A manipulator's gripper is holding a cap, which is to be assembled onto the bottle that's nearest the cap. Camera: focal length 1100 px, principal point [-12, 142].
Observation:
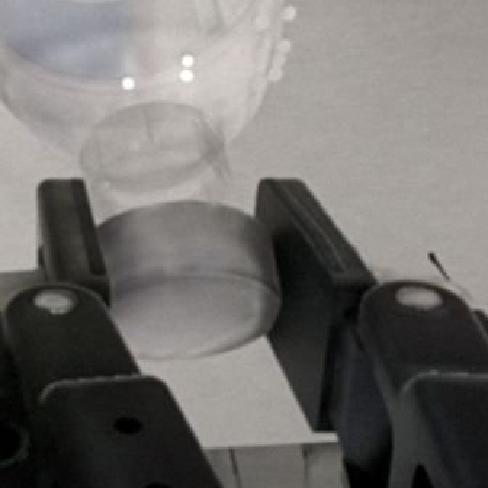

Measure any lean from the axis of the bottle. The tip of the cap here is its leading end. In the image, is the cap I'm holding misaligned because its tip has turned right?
Yes

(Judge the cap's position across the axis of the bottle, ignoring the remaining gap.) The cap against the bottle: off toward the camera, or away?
toward the camera

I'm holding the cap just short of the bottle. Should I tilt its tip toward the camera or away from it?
Away from the camera.

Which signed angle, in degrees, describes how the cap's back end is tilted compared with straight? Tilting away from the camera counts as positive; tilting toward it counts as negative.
+11°

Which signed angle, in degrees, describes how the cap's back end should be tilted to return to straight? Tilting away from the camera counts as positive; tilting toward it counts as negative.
-11°
